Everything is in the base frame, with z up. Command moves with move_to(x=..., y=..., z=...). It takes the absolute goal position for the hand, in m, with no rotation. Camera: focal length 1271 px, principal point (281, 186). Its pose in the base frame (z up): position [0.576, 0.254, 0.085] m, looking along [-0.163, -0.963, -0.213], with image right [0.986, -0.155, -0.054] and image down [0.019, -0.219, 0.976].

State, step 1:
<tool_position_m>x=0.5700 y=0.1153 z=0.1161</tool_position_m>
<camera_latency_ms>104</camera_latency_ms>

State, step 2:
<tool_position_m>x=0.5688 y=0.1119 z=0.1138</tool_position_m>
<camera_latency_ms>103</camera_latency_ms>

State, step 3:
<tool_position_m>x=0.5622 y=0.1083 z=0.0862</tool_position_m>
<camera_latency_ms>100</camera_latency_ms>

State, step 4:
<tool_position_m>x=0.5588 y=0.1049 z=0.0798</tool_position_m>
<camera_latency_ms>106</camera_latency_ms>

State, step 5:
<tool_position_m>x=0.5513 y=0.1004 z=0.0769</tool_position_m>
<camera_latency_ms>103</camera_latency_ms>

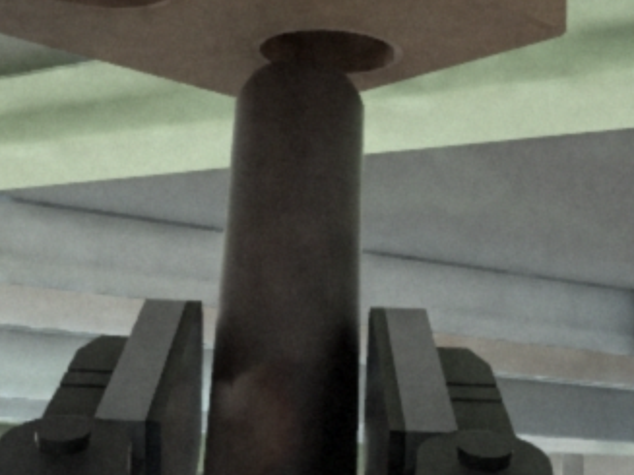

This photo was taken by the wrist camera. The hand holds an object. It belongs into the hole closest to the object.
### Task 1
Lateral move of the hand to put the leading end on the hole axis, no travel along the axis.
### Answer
move_to(x=0.5551, y=0.1022, z=0.0769)
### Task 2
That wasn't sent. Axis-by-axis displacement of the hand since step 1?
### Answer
x=-0.0187 y=-0.0149 z=-0.0392
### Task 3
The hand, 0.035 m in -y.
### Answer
move_to(x=0.5513, y=0.0654, z=0.0769)
